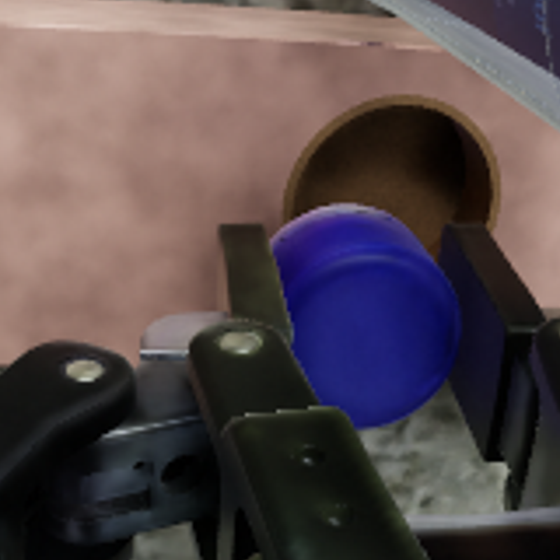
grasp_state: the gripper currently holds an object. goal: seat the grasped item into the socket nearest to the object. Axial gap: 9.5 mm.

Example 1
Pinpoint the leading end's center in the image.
[340, 294]
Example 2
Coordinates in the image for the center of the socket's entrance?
[394, 207]
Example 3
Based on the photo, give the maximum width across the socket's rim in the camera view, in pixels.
211 px
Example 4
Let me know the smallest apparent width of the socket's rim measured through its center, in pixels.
186 px
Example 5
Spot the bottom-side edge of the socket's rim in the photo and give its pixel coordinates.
[385, 303]
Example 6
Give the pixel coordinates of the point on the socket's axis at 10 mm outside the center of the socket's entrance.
[413, 229]
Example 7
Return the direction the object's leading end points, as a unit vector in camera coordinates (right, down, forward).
[0.01, -0.25, 0.97]
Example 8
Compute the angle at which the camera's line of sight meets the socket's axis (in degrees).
28°
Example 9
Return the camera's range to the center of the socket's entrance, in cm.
18.4 cm
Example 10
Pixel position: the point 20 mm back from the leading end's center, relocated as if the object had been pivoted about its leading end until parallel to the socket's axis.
[374, 352]
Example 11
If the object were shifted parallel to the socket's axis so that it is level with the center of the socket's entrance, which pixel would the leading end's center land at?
[326, 270]
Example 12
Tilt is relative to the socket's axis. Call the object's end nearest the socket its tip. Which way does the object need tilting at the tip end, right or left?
Left
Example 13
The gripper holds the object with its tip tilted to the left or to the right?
The tip is tilted to the right.
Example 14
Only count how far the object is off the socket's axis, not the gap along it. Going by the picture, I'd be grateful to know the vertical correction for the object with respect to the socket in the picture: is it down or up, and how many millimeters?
Up, 11.2 mm
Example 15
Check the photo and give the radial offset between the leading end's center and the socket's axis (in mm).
15.9 mm
